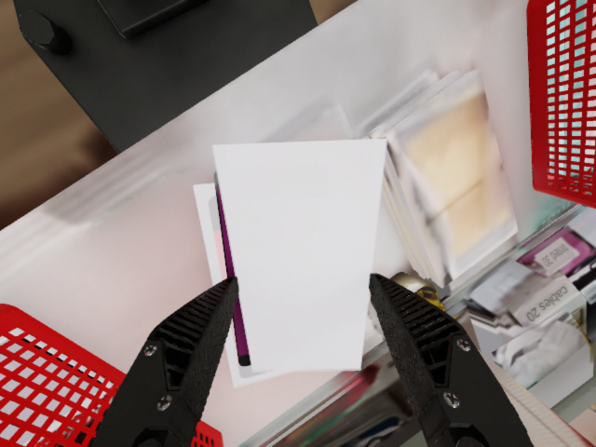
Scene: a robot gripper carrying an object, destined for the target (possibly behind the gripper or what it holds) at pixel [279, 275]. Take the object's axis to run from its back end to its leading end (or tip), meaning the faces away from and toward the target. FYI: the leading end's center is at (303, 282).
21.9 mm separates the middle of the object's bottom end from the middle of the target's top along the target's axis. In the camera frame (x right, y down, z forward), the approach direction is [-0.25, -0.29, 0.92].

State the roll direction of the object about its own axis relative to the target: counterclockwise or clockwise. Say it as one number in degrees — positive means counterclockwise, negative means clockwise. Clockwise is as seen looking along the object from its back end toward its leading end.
1.6
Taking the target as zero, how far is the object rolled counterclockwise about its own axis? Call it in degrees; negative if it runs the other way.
1.6
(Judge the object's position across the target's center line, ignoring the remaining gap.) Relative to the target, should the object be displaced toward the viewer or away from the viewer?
Away from the viewer
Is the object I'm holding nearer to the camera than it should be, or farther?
It's nearer than it should be.
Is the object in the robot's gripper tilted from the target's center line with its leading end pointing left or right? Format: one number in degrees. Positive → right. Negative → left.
15.8
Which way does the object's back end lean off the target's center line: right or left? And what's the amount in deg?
15.8° left
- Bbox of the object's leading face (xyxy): [213, 138, 386, 369]
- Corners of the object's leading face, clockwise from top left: (213, 144), (386, 138), (360, 368), (252, 369)
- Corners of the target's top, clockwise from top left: (211, 167), (328, 163), (324, 348), (238, 368)
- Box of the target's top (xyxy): [211, 163, 328, 368]
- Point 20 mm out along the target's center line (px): (284, 291)
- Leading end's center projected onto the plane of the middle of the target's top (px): (295, 266)
